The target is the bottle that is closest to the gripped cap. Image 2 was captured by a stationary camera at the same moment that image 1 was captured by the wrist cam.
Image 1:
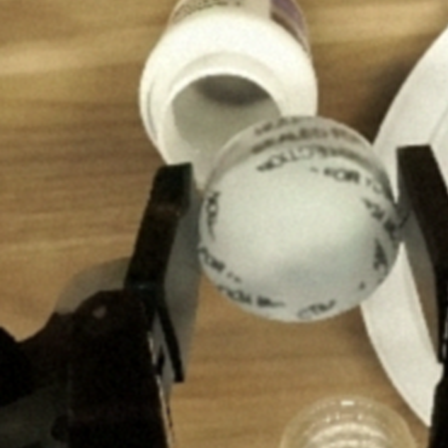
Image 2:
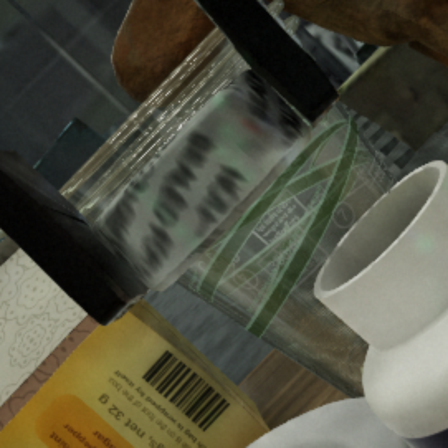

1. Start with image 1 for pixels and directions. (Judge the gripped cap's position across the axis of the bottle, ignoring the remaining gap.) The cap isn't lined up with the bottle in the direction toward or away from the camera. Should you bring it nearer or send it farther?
Nearer
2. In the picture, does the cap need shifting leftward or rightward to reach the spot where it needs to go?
It needs shifting leftward.
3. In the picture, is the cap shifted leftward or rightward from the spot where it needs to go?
It's shifted rightward.
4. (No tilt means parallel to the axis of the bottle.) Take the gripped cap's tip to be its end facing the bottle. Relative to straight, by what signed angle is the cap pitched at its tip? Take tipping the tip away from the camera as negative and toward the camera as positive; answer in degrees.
+5°
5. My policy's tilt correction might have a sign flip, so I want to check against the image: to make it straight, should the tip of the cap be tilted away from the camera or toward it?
The tip should be tilted away from the camera.
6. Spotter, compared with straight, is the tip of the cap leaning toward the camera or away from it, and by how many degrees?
Toward the camera, 5°
